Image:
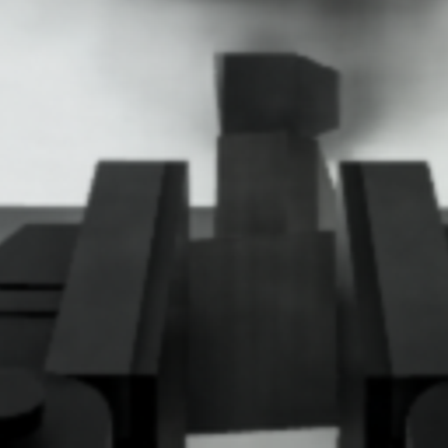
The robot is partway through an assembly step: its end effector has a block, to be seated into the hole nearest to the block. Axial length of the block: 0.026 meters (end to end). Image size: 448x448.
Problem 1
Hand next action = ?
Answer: Swing the block's tail end 5 degrees away from the viewer, pivoting on its leading end. Move the block 9 mm toward the viewer. Then guide it straight in.
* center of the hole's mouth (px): (279, 102)
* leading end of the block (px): (282, 176)
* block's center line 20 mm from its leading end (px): (281, 404)
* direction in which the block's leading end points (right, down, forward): [0.00, -0.81, 0.59]
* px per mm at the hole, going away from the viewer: 4.8
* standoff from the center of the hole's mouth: 3 mm
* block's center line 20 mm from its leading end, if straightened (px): (280, 411)
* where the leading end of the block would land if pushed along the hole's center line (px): (283, 142)
